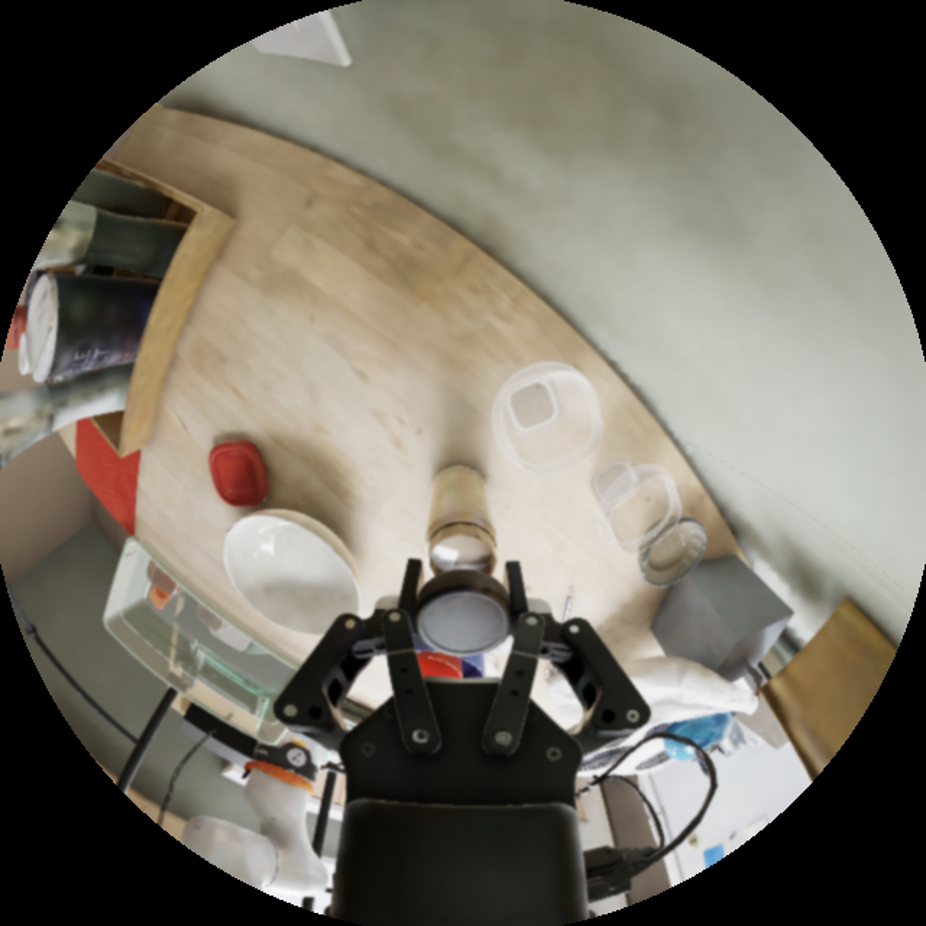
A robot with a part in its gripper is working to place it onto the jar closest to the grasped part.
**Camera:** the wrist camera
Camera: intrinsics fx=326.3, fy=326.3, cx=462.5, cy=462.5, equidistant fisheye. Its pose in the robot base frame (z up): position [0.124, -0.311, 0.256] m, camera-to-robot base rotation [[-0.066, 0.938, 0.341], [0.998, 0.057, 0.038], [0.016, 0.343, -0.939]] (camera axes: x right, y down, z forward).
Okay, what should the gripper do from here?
Tilt the part's tail end 8 degrees further from the camera, pivoting on its leading end. Shift the part 2.9 mm nearer to the camera. Then guide it straight on.
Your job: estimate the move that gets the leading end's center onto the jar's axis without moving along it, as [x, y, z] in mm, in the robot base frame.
[-2.9, -0.5, 0.0]
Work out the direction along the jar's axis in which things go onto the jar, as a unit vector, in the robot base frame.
[0.00, 0.00, -1.00]
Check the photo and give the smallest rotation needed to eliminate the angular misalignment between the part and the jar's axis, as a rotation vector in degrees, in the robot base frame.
[0, 8, 0]
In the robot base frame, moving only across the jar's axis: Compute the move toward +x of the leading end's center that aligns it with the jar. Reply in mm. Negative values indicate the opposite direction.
-2.9
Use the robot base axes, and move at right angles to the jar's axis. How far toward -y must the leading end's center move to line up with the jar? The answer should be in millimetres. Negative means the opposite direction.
0.5
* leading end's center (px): (463, 606)
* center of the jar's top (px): (461, 563)
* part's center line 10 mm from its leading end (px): (463, 618)
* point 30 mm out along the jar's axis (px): (462, 598)
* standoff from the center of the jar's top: 33.6 mm
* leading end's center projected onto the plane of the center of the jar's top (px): (462, 567)
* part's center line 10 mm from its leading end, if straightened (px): (463, 620)
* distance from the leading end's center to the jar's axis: 2.9 mm
